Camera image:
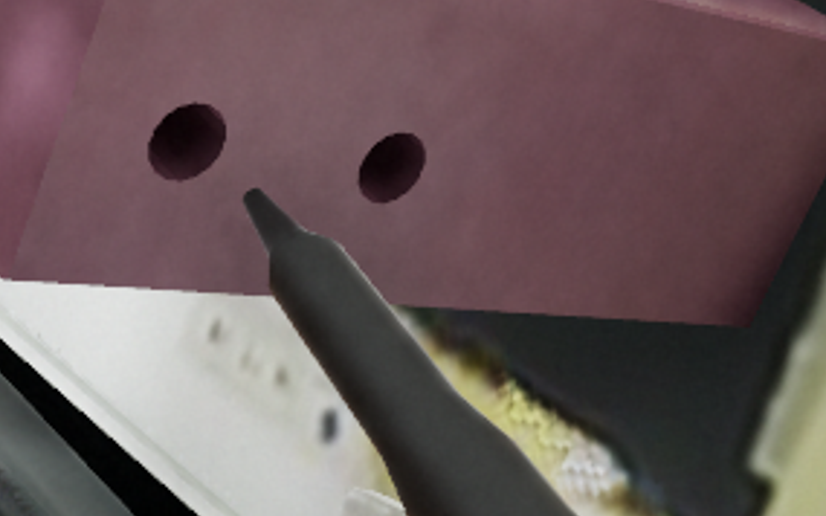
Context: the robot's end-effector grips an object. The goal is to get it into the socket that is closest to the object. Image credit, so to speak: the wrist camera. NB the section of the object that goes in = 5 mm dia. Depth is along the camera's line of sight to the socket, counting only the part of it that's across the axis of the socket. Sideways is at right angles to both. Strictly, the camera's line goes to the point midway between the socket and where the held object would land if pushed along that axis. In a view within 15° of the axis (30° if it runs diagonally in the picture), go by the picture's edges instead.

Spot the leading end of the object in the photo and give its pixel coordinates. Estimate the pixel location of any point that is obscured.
(252, 197)

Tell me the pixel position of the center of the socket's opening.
(187, 142)

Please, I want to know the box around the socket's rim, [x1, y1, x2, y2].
[148, 103, 226, 180]

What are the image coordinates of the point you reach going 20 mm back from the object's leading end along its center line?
(421, 427)

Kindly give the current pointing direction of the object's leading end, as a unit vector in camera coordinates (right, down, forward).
[-0.45, -0.56, 0.70]

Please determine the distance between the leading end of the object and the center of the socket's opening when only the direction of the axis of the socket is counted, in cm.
1.1 cm

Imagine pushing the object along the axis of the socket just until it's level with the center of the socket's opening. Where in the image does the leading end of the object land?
(170, 115)

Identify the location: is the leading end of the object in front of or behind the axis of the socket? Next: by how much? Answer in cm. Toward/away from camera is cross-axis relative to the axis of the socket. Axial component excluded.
in front, 0.3 cm

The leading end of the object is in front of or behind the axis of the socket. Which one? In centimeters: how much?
in front, 0.3 cm

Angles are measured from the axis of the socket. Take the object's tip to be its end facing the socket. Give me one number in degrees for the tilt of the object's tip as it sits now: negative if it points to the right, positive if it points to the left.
-6°

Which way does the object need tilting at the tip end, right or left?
Left

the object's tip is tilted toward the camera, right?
yes

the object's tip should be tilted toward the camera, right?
no

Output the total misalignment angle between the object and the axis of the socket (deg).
7°
